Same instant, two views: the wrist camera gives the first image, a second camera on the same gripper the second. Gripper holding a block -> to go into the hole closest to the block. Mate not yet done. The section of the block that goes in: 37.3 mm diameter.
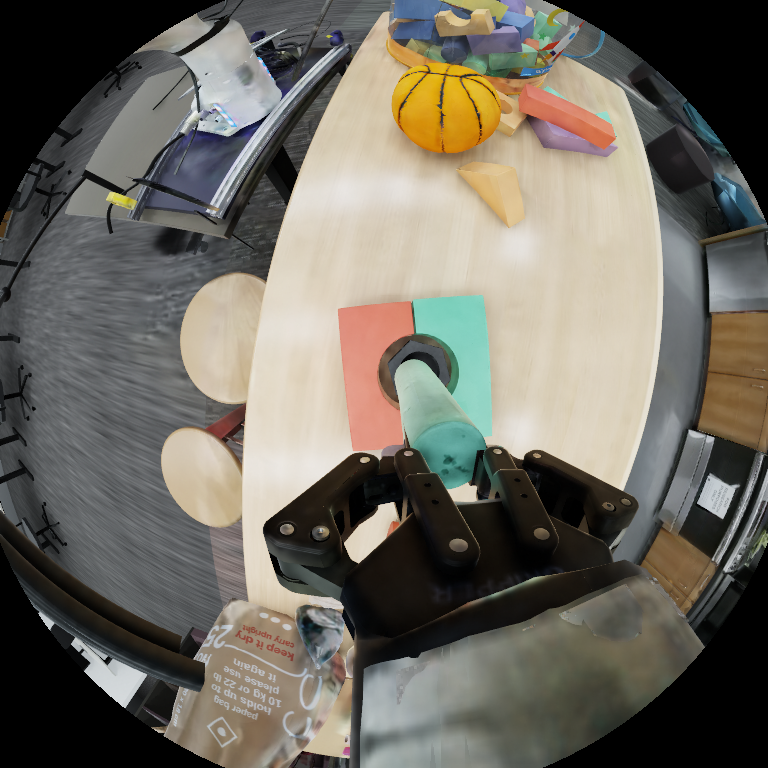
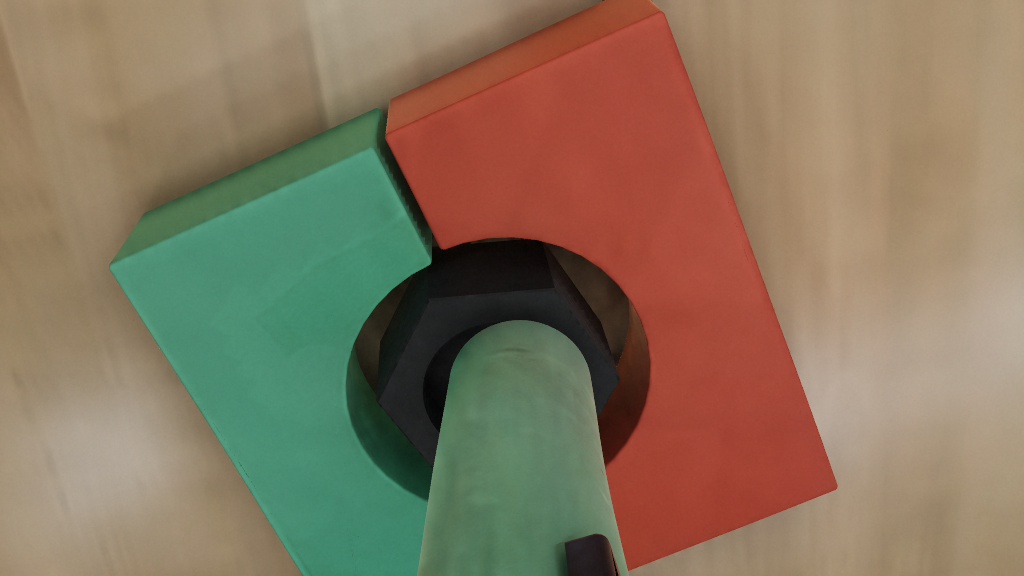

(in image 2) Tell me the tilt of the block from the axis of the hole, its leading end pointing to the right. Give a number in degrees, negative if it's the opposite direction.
3
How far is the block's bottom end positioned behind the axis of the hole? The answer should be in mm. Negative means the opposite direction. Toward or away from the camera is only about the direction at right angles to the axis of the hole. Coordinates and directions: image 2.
-6.4
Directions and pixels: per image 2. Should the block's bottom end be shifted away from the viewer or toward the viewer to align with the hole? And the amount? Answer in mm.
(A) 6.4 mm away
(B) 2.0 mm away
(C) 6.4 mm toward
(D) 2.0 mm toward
A
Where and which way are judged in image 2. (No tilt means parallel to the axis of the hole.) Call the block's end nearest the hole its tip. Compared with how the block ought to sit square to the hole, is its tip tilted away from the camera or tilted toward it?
Away from the camera
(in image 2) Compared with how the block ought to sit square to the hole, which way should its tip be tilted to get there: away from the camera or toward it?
Toward it
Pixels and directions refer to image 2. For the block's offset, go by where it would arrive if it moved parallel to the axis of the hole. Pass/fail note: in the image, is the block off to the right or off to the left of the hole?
Off to the right
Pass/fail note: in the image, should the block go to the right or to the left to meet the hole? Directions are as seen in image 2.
To the left
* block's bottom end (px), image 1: [413, 378]
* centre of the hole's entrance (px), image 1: [419, 371]
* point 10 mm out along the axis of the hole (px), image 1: [420, 372]
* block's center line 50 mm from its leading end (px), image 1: [420, 392]
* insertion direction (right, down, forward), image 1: [0.02, -0.11, 0.99]
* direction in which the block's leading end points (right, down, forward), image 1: [-0.01, -0.26, 0.97]
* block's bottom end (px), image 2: [520, 385]
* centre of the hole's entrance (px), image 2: [498, 391]
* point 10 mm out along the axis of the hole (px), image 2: [501, 409]
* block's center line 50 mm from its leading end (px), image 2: [520, 467]
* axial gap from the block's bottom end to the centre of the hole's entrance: 10.5 mm
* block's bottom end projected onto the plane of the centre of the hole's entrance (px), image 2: [517, 367]
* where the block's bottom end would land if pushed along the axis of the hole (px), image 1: [412, 377]
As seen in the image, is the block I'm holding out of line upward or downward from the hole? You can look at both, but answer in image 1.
downward
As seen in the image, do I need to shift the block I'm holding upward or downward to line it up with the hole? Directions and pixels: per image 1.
upward
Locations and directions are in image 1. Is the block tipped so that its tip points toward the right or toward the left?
Its tip points toward the left.
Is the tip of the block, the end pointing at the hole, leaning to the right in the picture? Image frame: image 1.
No
